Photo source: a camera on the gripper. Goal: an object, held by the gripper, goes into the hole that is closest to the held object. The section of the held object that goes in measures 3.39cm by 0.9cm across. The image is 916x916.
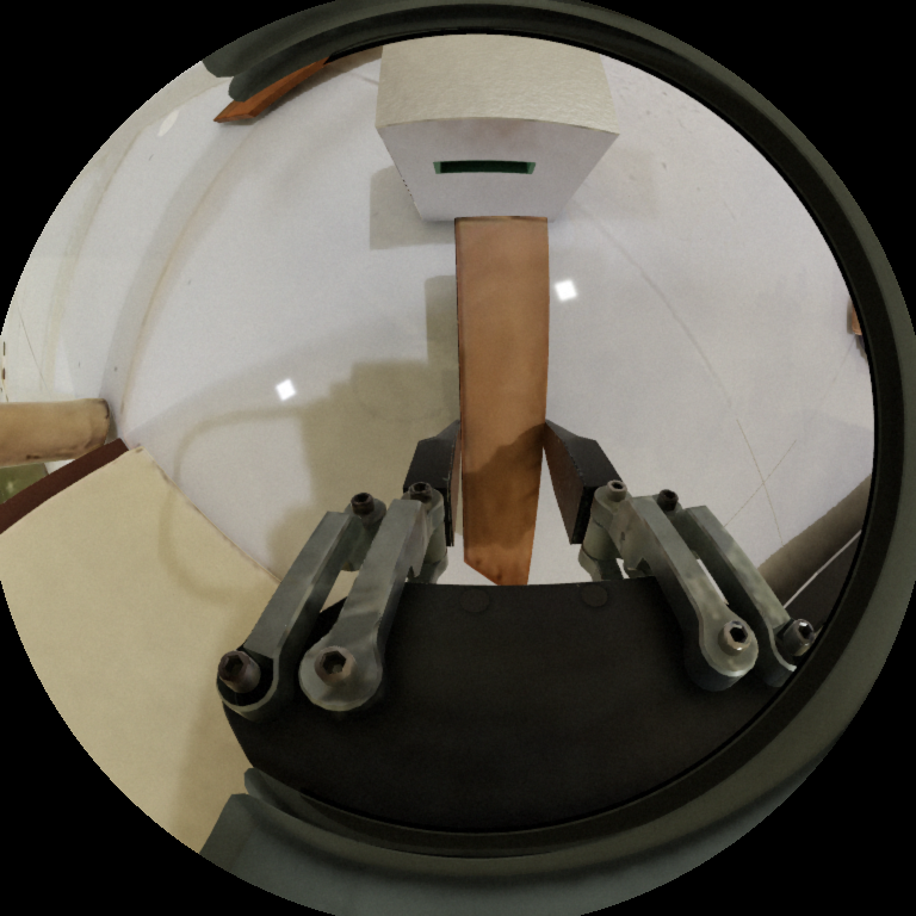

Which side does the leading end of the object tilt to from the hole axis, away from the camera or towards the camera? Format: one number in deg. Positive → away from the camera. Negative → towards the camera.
-3

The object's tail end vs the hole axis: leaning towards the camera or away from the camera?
away

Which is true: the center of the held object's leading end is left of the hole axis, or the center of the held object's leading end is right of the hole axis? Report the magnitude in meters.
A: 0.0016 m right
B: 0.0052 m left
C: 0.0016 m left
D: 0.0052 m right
D

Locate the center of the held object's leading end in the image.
(500, 217)

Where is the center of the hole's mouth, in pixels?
(484, 166)

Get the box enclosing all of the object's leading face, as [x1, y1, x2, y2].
[454, 214, 547, 223]

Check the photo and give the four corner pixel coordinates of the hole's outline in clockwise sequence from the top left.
(438, 162), (531, 162), (527, 173), (440, 173)

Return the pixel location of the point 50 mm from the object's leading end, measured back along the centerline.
(503, 343)

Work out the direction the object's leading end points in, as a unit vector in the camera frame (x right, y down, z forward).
[-0.03, -0.91, -0.41]

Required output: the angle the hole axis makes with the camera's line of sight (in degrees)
60°

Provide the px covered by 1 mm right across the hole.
2.6

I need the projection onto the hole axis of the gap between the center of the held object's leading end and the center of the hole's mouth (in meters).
0.0240 m

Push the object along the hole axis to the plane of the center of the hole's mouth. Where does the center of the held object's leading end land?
(498, 166)

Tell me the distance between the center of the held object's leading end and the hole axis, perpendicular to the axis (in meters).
0.0052 m
